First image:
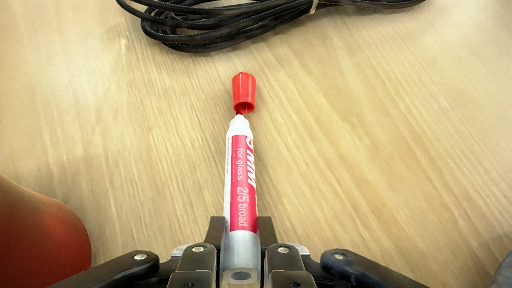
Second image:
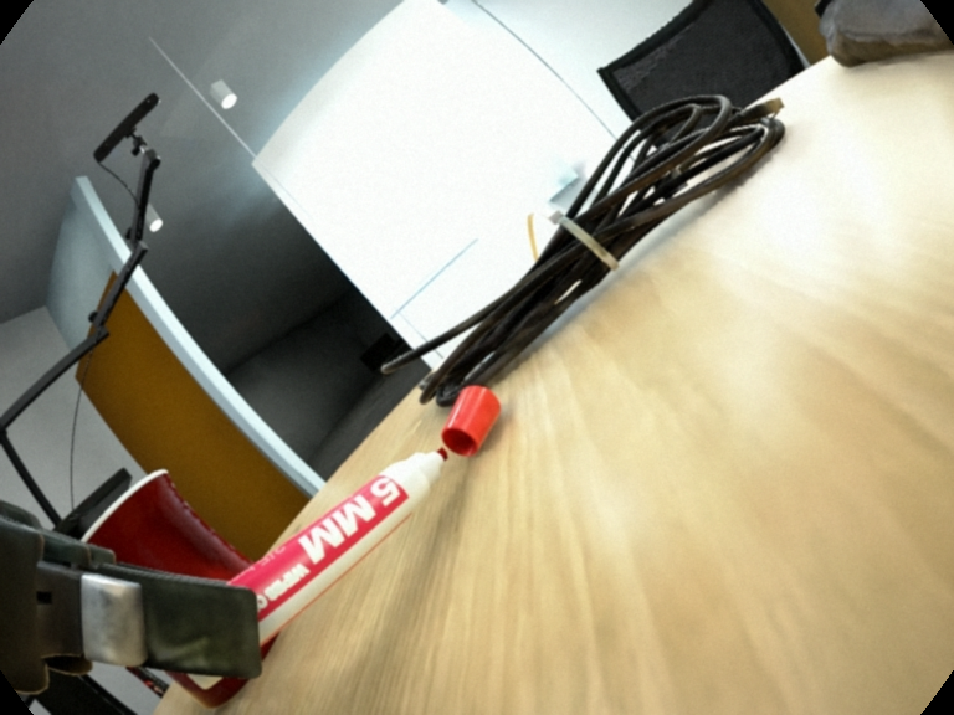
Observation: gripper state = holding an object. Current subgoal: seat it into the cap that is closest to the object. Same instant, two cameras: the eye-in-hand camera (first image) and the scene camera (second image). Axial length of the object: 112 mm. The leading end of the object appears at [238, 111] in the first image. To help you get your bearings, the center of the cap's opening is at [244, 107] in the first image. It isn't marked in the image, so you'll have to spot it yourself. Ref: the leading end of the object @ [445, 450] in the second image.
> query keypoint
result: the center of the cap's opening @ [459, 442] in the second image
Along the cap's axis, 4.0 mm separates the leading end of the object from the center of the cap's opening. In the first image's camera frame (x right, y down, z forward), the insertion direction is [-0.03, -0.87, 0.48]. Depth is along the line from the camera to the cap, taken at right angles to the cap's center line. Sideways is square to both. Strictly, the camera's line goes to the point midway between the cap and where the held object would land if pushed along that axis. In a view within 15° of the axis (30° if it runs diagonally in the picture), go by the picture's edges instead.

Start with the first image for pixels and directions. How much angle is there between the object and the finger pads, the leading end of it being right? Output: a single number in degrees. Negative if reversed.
-1
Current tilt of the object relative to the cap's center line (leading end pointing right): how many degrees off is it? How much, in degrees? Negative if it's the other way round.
0
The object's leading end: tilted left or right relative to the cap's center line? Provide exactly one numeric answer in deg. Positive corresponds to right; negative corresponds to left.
0
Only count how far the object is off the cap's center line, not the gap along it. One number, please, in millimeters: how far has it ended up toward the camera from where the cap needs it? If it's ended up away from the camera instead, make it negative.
+1.6 mm
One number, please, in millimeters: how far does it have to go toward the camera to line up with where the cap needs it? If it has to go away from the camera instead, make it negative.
-1.6 mm
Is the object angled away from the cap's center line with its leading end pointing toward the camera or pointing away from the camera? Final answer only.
Away
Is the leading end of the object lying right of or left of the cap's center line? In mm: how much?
Left, 4.0 mm
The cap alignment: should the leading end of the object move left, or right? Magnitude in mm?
Right, 4.0 mm
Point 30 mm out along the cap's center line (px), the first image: [244, 146]
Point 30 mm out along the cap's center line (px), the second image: [424, 504]
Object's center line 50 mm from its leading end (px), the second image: [348, 530]
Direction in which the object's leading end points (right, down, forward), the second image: [0.52, -0.32, 0.79]
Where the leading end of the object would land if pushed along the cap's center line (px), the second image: [449, 442]
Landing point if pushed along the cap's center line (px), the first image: [238, 106]
